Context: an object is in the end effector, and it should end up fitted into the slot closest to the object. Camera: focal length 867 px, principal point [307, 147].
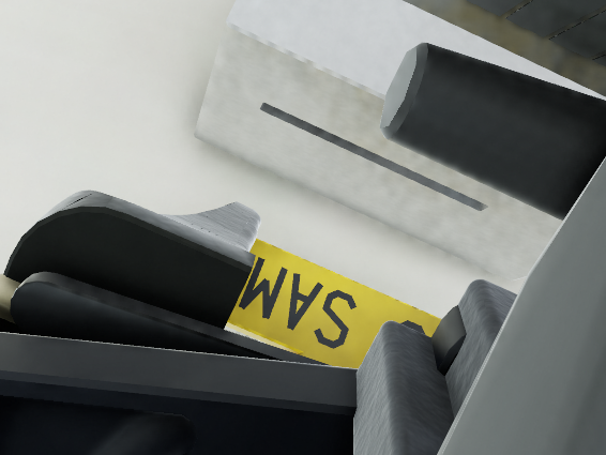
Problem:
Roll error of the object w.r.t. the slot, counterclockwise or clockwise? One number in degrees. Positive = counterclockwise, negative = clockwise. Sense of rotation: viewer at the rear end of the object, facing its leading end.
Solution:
1
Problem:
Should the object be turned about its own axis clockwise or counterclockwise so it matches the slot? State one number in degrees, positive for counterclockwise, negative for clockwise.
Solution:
-1
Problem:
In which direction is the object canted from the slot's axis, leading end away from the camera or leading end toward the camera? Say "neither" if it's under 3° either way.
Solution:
away
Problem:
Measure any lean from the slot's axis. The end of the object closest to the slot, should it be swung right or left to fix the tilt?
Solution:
It should be swung right.
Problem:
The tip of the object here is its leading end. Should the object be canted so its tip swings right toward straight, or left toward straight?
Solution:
Right
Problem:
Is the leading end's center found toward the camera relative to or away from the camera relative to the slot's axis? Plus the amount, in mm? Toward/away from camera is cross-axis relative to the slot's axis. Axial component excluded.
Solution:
toward, 0.7 mm
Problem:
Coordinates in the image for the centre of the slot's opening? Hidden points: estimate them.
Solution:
[374, 157]
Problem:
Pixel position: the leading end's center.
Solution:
[364, 288]
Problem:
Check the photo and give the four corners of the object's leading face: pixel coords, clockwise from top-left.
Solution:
[249, 234], [482, 335], [473, 339], [246, 240]
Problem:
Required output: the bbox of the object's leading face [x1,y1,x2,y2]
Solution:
[246, 234, 482, 339]
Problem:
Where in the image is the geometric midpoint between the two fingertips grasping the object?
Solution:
[360, 299]
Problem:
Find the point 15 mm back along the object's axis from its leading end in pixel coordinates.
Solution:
[339, 360]
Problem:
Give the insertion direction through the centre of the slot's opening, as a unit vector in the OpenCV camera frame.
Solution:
[0.37, -0.87, 0.33]
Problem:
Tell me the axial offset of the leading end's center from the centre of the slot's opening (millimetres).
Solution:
26.1 mm
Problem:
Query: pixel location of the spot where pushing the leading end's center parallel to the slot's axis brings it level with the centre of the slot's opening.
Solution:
[408, 170]
